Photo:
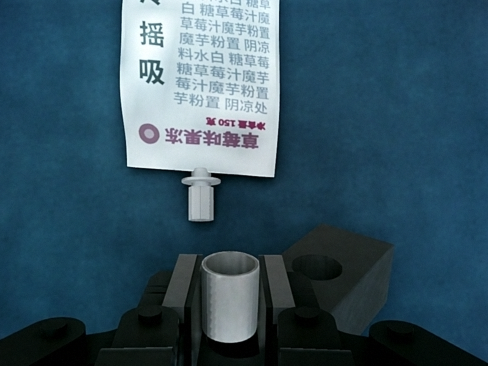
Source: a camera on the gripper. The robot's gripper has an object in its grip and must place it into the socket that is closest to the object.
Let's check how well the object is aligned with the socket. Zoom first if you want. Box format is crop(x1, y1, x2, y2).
crop(120, 186, 300, 366)
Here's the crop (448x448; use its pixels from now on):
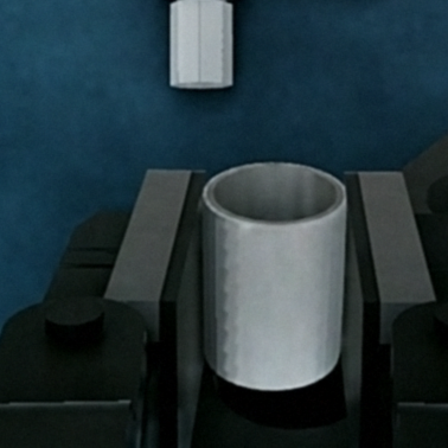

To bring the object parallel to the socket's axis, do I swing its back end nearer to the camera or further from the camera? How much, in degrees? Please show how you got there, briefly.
If it were straight, the object would be seen about 54° from end-on
It's seen about 57° from end-on
Its back end leans 57 - 54 = 3° further from the camera, so its leading end points nearer to the camera
Answer: Nearer, 3 degrees

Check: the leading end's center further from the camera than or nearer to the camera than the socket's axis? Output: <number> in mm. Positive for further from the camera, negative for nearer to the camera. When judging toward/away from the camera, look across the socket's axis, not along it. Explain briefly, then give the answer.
Leading end at [272, 352], socket at [293, 376]
Gap along the axis ≈ 9.6 mm
Pushed straight in, it lands at [270, 420]
Its miss has a component of 44.7 px nearer to the camera
Scale that way ≈ 5.32 px/mm
Offset = 44.7 / 5.32 = 8.4 mm
Answer: -8.4
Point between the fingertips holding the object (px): [274, 275]
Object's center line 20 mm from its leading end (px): [275, 195]
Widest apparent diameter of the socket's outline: 159 px
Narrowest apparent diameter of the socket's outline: 100 px
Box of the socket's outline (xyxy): [213, 328, 372, 429]
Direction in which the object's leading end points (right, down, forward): [-0.03, 0.95, 0.30]
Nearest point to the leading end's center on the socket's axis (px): [295, 310]
